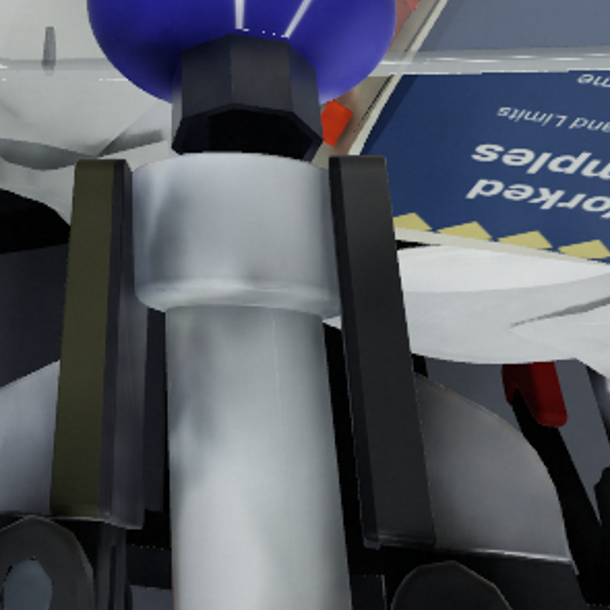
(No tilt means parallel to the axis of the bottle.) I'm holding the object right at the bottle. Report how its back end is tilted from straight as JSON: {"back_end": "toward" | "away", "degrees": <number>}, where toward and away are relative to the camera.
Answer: {"back_end": "away", "degrees": 13}

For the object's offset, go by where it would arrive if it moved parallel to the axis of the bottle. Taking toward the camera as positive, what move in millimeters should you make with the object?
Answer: -8 mm

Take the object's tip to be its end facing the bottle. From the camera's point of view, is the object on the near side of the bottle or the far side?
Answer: The near side.

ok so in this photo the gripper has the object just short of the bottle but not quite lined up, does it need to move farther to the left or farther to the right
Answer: farther to the right

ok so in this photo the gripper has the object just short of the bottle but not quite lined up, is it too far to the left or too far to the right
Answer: too far to the left
